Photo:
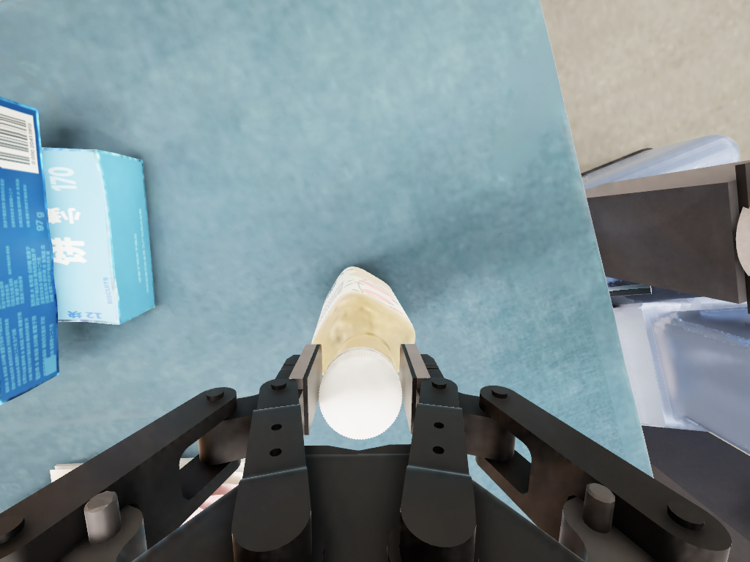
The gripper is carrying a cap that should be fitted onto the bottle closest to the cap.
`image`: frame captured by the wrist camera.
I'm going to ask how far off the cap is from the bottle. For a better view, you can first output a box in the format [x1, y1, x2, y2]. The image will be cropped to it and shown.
[290, 330, 440, 480]
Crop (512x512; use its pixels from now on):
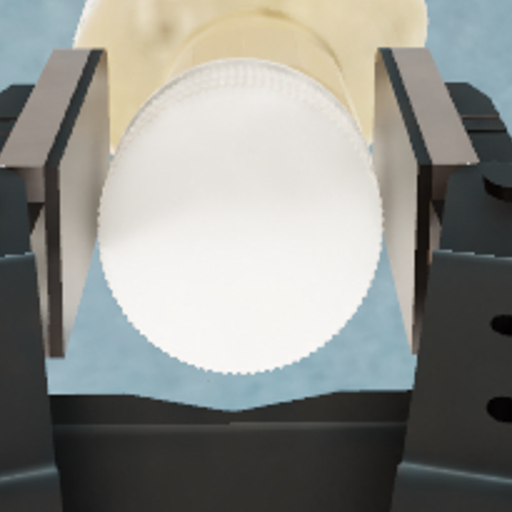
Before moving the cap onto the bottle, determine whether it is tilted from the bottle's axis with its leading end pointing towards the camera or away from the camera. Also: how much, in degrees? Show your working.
If it were straight, the cap would be seen about 28° from end-on
It's seen about 13° from end-on
Its rear end leans 28 - 13 = 15° towards the camera, so its leading end points away from the camera
Answer: Away, 15°
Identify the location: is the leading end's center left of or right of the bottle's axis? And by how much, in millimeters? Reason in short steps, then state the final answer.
Leading end at (241, 192), bottle at (260, 161)
Gap along the axis ≈ 9.4 mm
Pushed straight on, it lands at (239, 162)
Its miss has a component of 20.3 px left
Scale that way ≈ 6.65 px/mm
Offset = 20.3 / 6.65 = 3.1 mm
Answer: Left, 3.1 mm
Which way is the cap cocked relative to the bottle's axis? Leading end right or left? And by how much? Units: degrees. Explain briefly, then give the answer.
Leading end at (241, 192)
10 mm back along its center line: (241, 209)
If it were straight, that would be at (244, 229)
The difference has a component of 1.2 px left
At about 7.52 px/mm, that's 1.2 / 7.52 = 0.2 mm
Its rear end leans asin(0.2 / 10) = 1° that way, so its leading end points right
Answer: Right, 1°
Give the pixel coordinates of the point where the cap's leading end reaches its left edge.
(107, 206)
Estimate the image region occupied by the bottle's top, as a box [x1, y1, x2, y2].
[153, 61, 364, 259]
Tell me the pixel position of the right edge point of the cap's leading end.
(374, 179)
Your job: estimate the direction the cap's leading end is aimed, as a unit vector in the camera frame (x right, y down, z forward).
[-0.04, 0.09, 1.00]
